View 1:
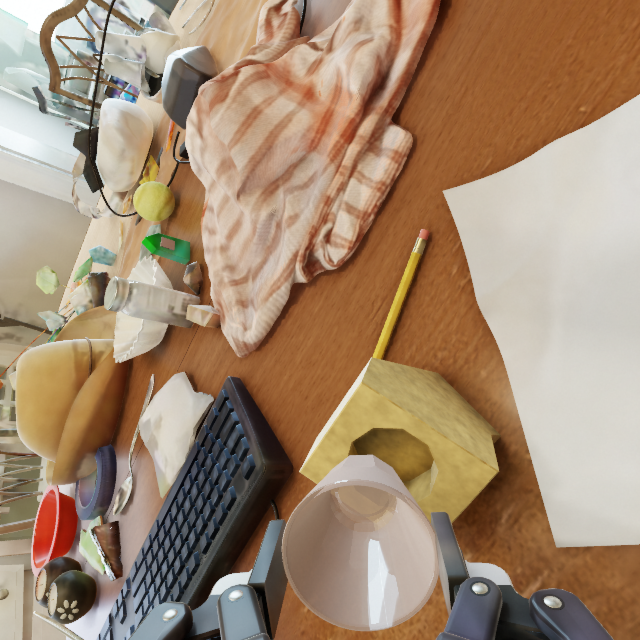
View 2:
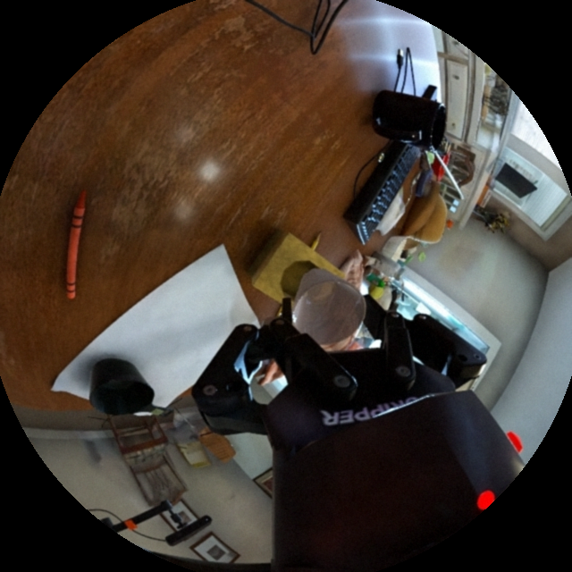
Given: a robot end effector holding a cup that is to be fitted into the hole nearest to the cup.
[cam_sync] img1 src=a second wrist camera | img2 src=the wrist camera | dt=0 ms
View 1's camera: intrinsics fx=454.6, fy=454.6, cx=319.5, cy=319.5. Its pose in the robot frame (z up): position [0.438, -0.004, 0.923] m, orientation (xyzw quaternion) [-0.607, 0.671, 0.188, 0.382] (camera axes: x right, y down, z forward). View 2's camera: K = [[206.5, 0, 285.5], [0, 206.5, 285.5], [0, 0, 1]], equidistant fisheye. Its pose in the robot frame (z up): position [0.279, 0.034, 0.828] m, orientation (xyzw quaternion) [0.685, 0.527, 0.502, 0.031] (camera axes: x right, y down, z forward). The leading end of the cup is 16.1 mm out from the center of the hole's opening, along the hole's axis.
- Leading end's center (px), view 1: (363, 487)
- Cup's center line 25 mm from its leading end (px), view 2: (322, 296)
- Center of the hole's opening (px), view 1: (390, 468)
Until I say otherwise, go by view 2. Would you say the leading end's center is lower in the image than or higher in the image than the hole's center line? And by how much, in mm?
Higher, 1.5 mm
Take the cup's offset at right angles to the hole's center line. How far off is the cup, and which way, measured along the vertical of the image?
1.5 mm toward the top
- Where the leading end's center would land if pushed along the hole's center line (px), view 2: (313, 280)
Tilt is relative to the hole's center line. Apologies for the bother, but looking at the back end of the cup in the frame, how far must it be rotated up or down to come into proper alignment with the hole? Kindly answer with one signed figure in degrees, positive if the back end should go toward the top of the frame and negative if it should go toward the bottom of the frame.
+9°
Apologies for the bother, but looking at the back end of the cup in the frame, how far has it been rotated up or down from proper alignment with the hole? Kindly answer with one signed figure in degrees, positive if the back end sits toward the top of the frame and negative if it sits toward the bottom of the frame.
-9°
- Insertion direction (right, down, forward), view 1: [0.24, -0.25, 0.94]
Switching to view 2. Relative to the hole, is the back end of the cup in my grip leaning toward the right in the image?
No
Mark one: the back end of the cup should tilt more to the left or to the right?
right
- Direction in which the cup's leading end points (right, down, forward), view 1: [0.12, -0.08, 0.99]
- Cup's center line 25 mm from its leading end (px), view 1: (362, 513)
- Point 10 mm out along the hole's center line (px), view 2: (304, 284)
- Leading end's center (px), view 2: (317, 284)
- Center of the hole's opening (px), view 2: (302, 282)
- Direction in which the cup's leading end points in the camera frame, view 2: [-0.03, -0.42, 0.91]
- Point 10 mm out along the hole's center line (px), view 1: (388, 479)
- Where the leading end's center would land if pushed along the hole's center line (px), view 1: (368, 469)
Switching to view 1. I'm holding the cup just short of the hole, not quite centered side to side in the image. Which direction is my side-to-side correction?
Rightward.
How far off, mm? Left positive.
11.0 mm
